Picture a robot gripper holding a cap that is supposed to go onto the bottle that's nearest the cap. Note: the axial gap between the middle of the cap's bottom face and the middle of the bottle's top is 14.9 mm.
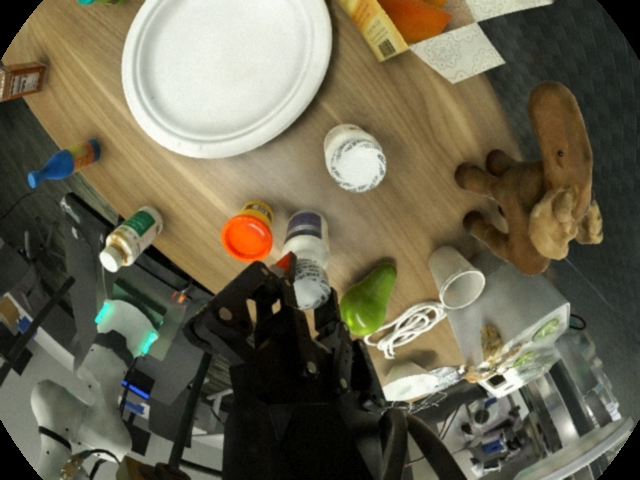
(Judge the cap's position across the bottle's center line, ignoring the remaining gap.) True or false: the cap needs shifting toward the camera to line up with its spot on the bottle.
False
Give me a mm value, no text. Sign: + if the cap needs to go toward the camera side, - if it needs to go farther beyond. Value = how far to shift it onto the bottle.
-5.0
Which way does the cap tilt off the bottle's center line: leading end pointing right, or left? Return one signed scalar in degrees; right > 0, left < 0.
0
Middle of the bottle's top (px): (304, 272)
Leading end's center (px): (304, 278)
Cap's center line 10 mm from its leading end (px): (304, 286)
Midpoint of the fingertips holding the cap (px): (306, 276)
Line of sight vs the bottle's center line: 39°
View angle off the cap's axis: 40°
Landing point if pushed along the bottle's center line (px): (305, 267)
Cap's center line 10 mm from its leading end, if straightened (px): (304, 286)
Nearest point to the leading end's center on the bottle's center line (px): (304, 283)
